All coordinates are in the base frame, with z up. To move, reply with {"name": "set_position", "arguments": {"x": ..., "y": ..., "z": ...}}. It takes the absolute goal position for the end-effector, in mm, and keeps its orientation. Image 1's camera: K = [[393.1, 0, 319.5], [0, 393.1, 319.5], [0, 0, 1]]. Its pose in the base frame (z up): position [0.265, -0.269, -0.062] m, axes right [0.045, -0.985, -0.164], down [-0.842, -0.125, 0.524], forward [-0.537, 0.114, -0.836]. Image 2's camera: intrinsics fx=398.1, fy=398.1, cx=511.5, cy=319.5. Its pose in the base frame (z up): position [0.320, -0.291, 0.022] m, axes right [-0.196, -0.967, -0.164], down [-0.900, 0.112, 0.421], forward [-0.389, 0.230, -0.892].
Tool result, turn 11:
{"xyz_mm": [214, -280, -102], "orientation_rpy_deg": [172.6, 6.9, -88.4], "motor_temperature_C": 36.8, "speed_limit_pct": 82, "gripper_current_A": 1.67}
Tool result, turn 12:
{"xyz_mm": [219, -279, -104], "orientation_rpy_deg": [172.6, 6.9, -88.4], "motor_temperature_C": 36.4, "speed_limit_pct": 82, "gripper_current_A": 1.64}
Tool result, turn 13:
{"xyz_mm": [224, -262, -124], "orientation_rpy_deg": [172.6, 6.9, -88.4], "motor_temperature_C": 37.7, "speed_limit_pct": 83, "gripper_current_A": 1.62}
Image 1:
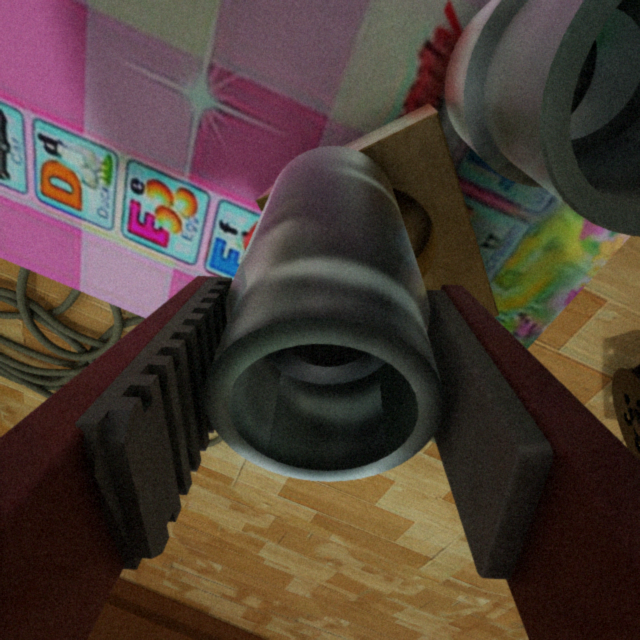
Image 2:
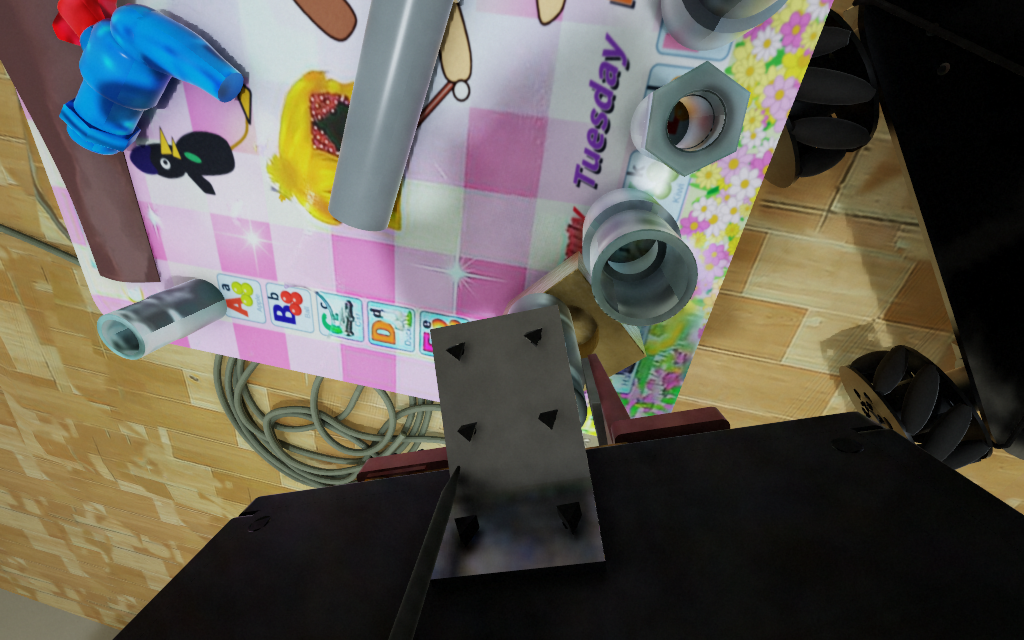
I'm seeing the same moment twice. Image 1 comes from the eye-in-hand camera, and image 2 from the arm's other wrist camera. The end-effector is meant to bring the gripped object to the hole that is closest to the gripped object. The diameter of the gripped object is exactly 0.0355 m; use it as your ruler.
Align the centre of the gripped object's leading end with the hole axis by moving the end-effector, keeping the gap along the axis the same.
{"name": "set_position", "arguments": {"x": 213, "y": -275, "z": -124}}
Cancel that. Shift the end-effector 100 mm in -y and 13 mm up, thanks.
{"name": "set_position", "arguments": {"x": 224, "y": -362, "z": -111}}
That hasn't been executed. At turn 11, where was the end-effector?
[214, -280, -102]
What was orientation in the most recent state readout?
[172.6, 6.9, -88.4]
